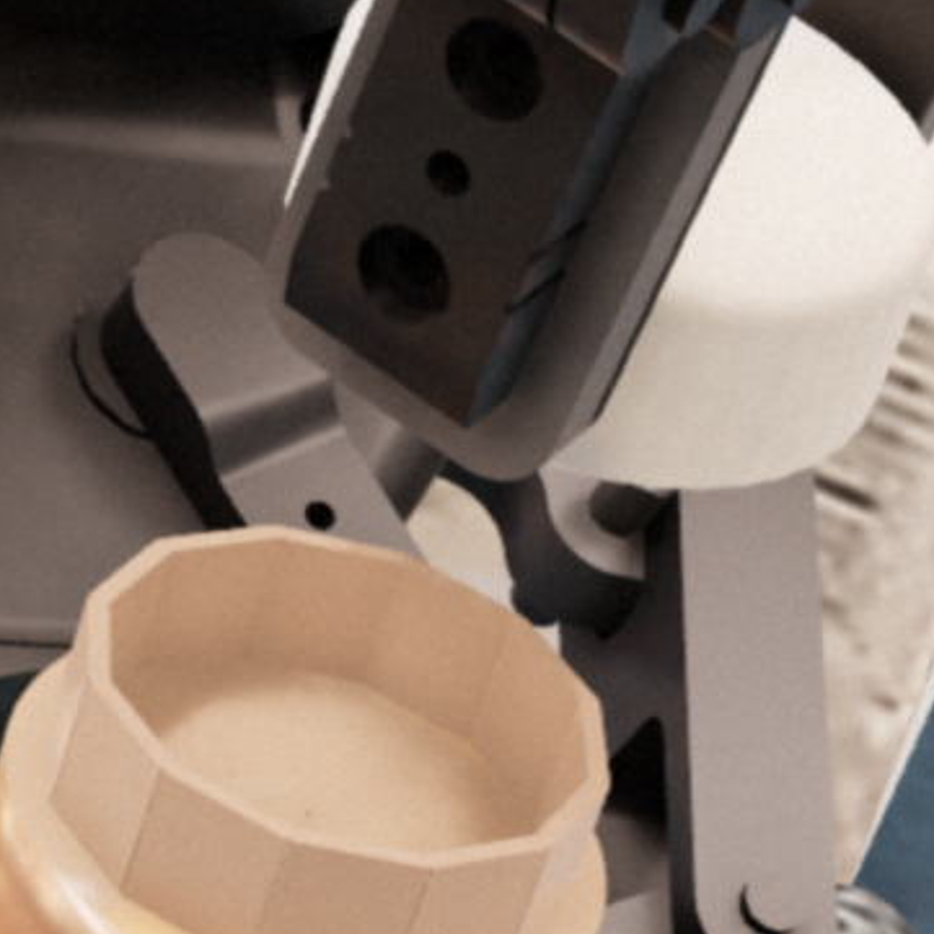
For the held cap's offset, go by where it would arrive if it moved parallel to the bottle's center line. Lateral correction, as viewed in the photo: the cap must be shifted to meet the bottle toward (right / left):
Left
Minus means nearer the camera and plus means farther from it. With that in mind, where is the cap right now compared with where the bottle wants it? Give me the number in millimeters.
+24 mm
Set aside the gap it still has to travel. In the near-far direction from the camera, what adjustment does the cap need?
Move it nearer the camera.
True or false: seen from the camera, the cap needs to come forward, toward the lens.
True
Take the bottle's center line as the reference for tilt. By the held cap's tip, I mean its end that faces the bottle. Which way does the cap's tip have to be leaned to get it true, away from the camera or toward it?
Toward
